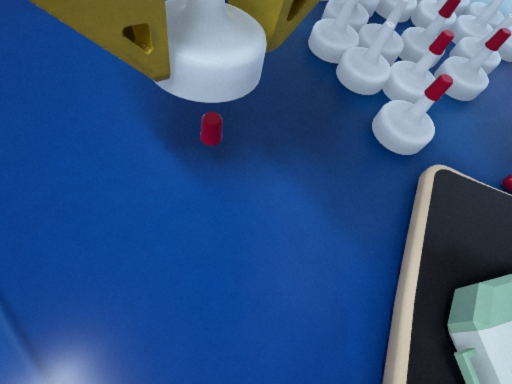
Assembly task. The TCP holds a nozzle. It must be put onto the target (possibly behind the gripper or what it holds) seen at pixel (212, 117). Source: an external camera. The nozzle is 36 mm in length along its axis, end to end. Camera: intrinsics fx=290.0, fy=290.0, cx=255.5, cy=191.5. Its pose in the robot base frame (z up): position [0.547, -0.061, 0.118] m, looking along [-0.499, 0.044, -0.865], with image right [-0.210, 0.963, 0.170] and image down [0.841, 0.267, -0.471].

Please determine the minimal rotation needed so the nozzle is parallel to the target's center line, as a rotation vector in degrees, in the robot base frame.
[-1, 6, 0]
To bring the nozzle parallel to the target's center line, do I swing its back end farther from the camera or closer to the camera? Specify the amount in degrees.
Closer, 6°
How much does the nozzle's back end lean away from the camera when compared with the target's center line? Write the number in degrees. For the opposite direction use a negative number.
6
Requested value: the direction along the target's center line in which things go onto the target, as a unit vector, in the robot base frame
[0.00, 0.00, -1.00]
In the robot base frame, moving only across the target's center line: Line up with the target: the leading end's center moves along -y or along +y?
+y
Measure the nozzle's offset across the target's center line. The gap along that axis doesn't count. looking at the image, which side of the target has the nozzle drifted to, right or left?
left
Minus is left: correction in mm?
3 mm
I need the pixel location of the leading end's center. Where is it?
(205, 66)
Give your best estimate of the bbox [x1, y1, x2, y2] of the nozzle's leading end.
[145, 35, 260, 102]
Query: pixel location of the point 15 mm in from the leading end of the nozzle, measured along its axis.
(206, 9)
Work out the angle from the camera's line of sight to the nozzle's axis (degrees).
57°
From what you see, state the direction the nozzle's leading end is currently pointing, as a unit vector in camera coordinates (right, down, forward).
[-0.17, 0.56, 0.81]
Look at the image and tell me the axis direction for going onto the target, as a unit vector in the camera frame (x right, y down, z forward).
[-0.17, 0.47, 0.87]
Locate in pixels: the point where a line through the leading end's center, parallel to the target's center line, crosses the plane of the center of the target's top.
(204, 116)
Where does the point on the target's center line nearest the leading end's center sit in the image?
(215, 67)
